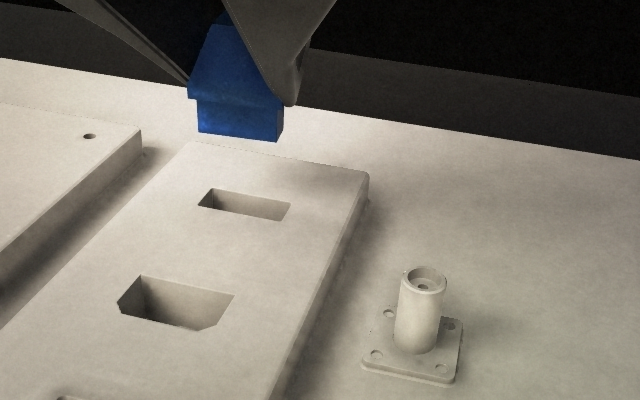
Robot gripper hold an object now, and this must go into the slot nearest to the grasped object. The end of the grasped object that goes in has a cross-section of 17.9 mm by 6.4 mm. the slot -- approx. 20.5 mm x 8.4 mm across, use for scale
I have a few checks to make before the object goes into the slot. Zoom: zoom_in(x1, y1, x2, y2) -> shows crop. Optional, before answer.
zoom_in(130, 10, 430, 310)
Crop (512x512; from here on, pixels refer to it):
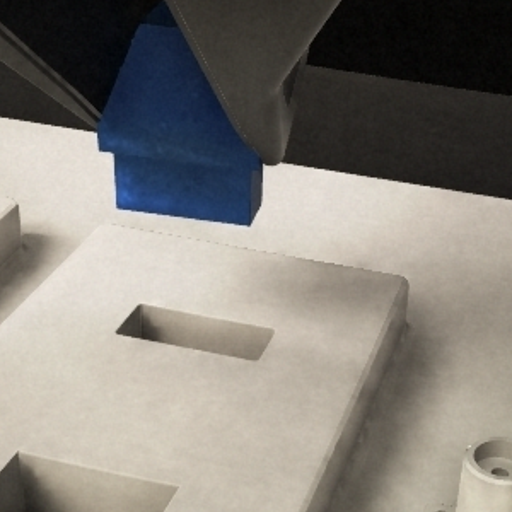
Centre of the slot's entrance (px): (196, 330)
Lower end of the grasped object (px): (189, 206)
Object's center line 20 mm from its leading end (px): (187, 60)
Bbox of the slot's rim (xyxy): [114, 302, 277, 360]
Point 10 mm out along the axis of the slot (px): (195, 266)
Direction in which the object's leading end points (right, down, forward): [-0.05, 0.83, 0.56]
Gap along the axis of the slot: 18.1 mm
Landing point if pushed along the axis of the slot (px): (191, 324)
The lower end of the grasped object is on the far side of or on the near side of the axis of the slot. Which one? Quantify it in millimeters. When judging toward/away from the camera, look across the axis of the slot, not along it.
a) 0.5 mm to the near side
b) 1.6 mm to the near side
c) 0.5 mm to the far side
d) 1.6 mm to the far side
d
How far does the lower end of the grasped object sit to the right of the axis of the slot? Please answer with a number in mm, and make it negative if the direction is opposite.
-0.6
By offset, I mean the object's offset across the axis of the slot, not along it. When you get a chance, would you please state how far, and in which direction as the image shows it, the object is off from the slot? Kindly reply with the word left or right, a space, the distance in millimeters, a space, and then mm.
left 0.6 mm
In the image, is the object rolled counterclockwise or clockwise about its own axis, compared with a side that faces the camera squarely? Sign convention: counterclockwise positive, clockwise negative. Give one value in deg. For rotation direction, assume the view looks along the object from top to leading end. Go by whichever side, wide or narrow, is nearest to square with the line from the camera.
-15.9
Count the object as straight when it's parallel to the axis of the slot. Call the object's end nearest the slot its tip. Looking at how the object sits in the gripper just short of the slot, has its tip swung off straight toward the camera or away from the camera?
Its tip has swung 2.3° away from the camera.
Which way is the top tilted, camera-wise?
Toward the camera.
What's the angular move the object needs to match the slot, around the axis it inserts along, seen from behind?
5.3 degrees clockwise
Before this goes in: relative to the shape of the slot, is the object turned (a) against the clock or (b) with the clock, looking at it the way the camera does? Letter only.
a
